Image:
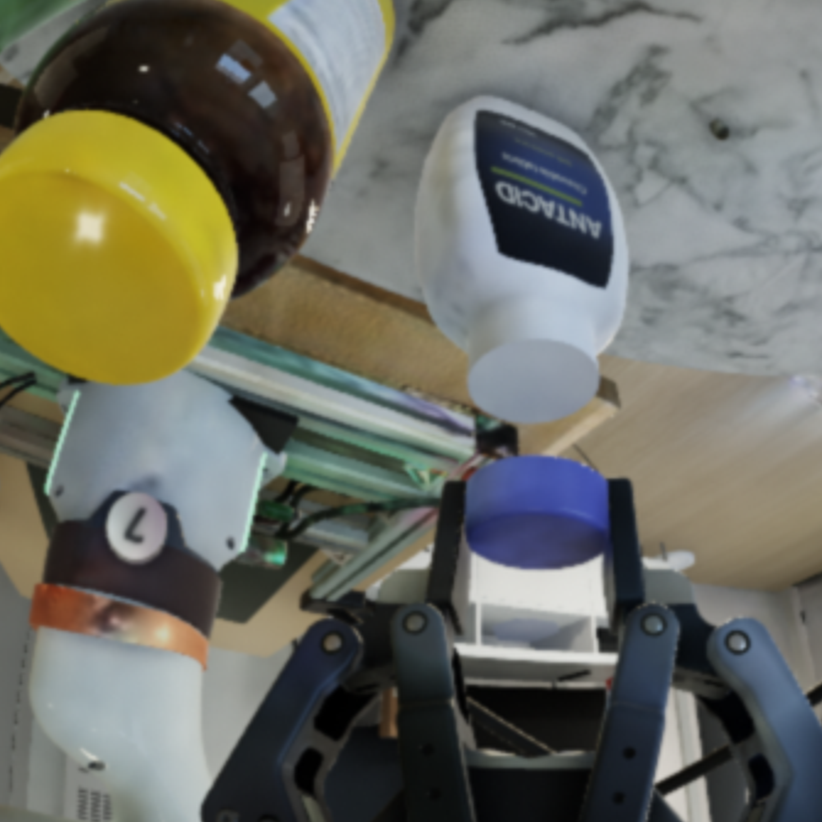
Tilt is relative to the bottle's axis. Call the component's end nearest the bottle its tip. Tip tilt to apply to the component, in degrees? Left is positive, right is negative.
+5°
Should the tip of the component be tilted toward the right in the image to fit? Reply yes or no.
no
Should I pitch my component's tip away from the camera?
No.
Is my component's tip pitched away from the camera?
Yes.
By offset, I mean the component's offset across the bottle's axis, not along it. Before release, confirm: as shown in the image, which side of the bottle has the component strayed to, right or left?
Left
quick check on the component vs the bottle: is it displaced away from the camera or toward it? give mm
away from the camera, 19 mm
